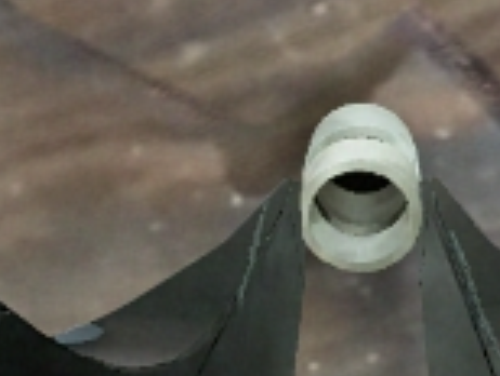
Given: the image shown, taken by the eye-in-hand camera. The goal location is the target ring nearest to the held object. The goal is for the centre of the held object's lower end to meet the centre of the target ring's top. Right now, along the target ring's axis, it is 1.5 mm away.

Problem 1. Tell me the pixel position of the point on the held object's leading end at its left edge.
(302, 188)
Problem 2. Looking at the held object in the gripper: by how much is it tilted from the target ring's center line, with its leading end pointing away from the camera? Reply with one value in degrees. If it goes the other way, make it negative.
-4
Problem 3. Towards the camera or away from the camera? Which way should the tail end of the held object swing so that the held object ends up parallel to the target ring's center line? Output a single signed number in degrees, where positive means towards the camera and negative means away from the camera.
+4
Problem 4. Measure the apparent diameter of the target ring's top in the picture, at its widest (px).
118 px
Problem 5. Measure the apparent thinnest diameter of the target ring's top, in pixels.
110 px
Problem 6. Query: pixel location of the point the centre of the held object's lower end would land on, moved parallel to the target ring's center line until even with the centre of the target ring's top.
(361, 189)
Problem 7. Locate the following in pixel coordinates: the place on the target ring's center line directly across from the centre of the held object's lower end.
(360, 184)
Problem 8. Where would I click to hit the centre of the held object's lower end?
(361, 192)
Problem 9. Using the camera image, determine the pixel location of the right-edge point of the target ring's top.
(420, 185)
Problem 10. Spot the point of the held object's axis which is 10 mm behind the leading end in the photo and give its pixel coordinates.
(359, 216)
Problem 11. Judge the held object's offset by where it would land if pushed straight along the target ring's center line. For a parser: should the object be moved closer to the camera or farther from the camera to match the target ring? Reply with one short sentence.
It should be moved closer to the camera.
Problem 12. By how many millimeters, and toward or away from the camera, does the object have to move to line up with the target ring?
1.6 mm toward the camera.
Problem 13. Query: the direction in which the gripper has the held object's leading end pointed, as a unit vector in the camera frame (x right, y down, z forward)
[0.03, -0.36, 0.93]
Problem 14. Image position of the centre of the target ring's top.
(361, 181)
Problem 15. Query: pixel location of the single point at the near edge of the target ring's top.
(364, 124)
